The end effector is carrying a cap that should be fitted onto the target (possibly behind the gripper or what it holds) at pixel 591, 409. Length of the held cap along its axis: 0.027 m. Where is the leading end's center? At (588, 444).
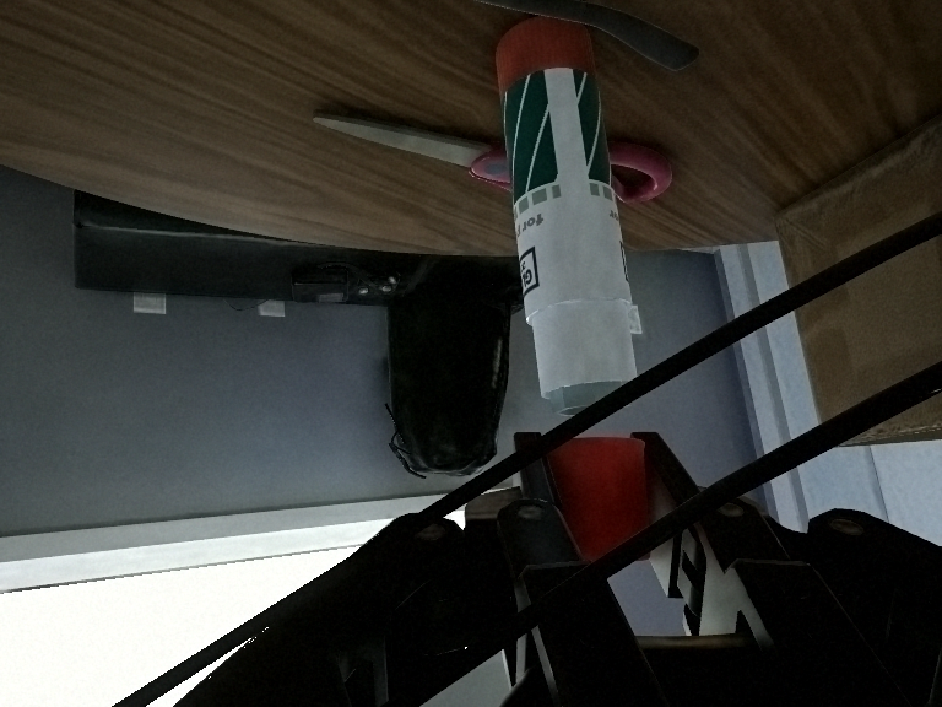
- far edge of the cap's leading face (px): (589, 450)
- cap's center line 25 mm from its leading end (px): (595, 553)
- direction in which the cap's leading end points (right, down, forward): [-0.01, -0.97, 0.26]
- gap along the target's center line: 8 mm
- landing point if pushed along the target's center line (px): (584, 410)
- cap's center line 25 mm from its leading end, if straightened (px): (602, 552)

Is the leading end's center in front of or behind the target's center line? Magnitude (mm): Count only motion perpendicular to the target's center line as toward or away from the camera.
0 mm

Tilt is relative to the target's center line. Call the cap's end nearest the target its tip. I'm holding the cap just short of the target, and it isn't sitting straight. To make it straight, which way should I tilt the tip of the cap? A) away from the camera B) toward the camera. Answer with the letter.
B

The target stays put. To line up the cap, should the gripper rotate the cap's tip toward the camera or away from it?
Rotate the tip 2° toward the camera.

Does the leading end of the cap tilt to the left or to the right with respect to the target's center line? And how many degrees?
right, 4 degrees

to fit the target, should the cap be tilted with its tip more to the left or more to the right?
left

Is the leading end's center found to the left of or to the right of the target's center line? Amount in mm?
left, 2 mm

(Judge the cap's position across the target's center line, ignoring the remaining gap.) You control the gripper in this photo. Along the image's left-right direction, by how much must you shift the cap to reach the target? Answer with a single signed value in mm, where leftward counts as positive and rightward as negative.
-2 mm
